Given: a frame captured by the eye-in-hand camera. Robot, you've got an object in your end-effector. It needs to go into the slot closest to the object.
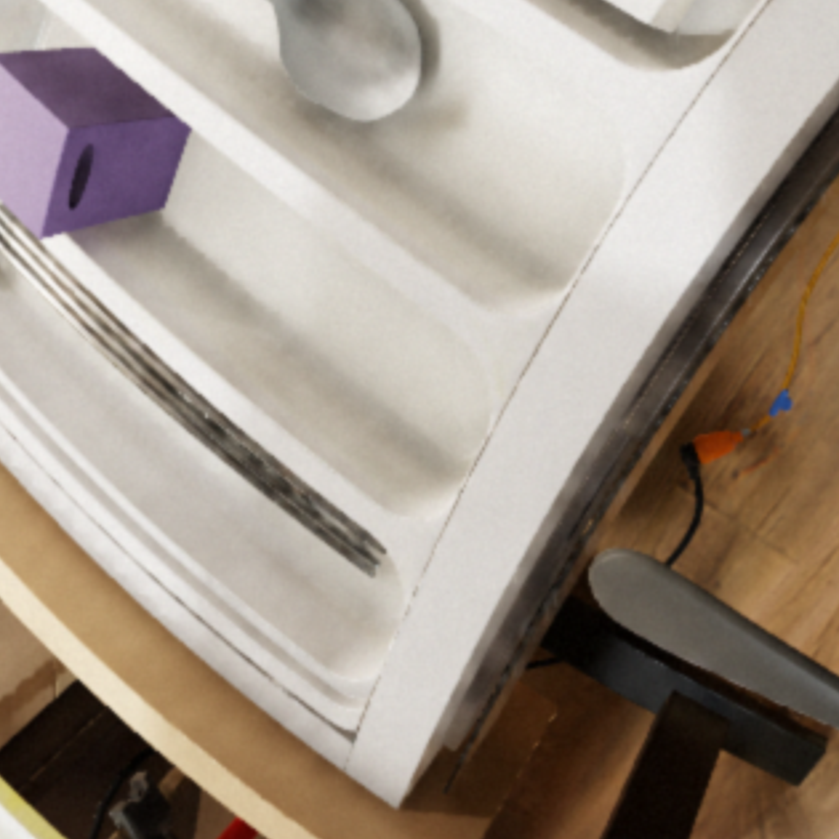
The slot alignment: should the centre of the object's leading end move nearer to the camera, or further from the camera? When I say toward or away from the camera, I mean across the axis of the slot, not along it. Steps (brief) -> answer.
Leading end at (591, 563), slot at (81, 177)
Gap along the axis ≈ 195.9 mm
Pushed straight in, it lands at (66, 148)
Its miss has a component of 28.8 px nearer to the camera
Scale that way ≈ 2.14 px/mm
Offset = 28.8 / 2.14 = 13.5 mm
Final answer: further
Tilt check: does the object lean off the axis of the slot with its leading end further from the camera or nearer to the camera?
further
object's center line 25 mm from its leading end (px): (685, 619)
